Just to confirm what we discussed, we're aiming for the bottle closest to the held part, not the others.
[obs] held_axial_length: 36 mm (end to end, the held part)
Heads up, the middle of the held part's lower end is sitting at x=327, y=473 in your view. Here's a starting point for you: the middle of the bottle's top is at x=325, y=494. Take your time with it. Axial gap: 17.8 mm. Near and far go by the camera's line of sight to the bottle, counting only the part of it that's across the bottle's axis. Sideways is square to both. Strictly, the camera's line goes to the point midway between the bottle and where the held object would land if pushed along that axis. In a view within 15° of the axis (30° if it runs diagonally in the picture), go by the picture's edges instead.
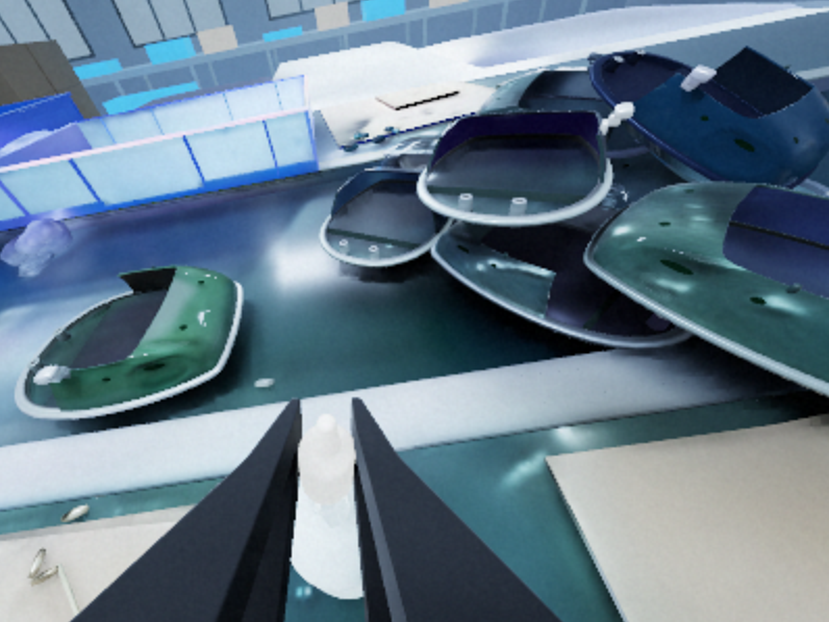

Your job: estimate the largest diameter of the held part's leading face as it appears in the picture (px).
60 px

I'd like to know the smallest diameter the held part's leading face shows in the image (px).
53 px

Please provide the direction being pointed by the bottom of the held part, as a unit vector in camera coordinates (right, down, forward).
[0.00, 0.76, 0.65]

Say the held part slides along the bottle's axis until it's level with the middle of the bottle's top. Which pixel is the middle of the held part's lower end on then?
x=336, y=490

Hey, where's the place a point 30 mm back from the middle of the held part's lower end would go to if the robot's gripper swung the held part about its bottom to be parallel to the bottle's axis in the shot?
x=306, y=432

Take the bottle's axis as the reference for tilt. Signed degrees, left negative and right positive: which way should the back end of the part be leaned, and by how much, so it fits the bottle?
-8°

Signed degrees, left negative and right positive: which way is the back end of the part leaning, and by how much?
+8°

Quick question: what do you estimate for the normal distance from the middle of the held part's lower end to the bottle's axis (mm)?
4.0 mm
